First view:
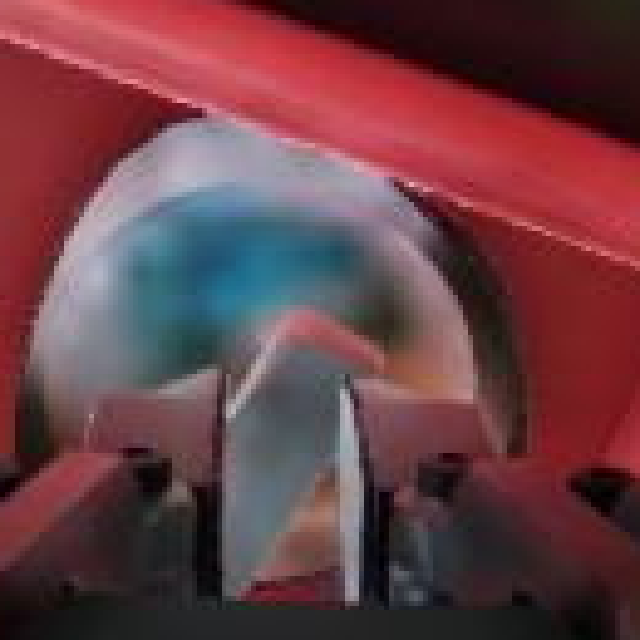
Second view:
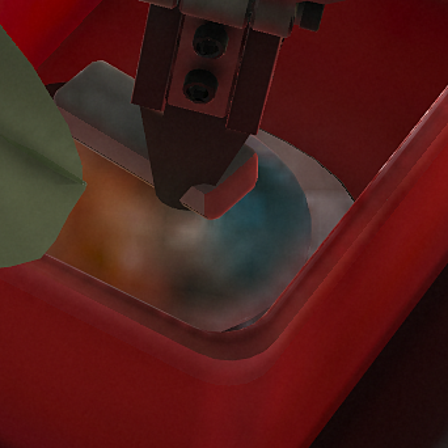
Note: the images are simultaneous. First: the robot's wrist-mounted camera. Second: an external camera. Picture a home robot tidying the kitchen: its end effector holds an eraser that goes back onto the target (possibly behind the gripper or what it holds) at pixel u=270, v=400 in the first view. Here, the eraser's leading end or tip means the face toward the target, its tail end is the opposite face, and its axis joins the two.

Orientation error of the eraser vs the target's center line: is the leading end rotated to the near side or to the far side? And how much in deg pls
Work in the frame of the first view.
3° to the near side
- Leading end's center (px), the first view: (266, 440)
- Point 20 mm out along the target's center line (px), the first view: (267, 468)
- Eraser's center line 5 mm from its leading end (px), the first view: (265, 460)
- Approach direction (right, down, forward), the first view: [0.07, -0.23, 0.97]
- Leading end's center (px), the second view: (154, 158)
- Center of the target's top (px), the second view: (148, 212)
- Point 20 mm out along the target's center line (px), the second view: (154, 130)
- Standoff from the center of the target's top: 13.0 mm
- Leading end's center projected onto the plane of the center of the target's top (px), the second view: (151, 210)
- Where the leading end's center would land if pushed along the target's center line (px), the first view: (267, 398)
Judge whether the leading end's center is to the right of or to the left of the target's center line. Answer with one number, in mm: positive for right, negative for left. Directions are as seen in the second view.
0.4
